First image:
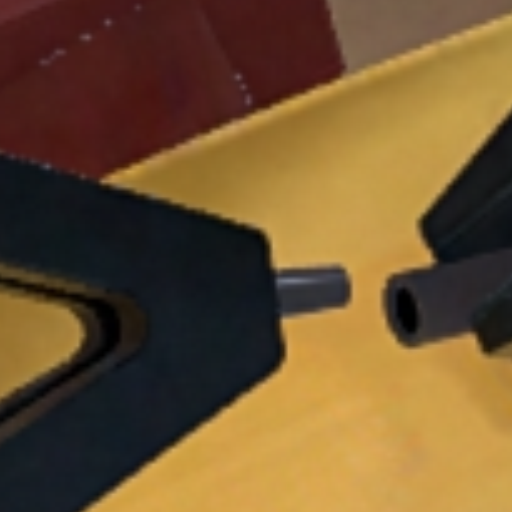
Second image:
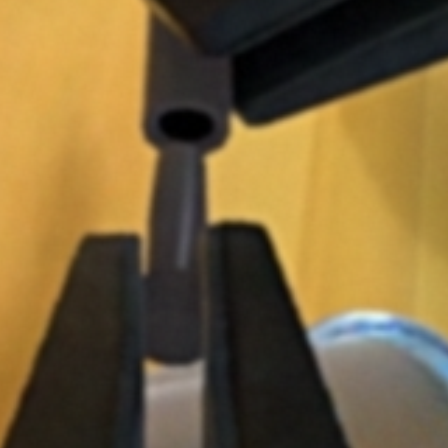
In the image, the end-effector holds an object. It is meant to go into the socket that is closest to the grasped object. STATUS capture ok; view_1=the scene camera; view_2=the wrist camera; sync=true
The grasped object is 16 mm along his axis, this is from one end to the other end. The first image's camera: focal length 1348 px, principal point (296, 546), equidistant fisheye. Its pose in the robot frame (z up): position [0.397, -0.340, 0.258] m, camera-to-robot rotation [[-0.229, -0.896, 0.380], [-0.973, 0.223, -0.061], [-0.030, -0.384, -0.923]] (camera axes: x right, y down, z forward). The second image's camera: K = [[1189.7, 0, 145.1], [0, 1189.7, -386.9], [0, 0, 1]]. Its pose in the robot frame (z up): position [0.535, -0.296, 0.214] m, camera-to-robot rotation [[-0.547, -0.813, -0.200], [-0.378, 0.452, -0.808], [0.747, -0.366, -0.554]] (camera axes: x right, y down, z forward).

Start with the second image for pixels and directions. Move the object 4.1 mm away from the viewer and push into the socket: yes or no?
No. Tilt the object's rear end 5 degrees away from the viewer, pivoting on its leading end. Then make that move, and slide it straight in.
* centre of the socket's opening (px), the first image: (403, 311)
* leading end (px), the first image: (341, 286)
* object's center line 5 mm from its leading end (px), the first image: (298, 291)
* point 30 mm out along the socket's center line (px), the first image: (140, 376)
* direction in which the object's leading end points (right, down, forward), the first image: [0.90, -0.20, 0.38]
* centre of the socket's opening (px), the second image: (186, 129)
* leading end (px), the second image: (180, 162)
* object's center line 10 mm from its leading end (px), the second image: (175, 266)
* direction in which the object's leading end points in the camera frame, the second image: [0.07, -0.41, 0.91]
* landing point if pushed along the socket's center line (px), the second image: (183, 99)
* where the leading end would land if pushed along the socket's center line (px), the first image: (394, 274)
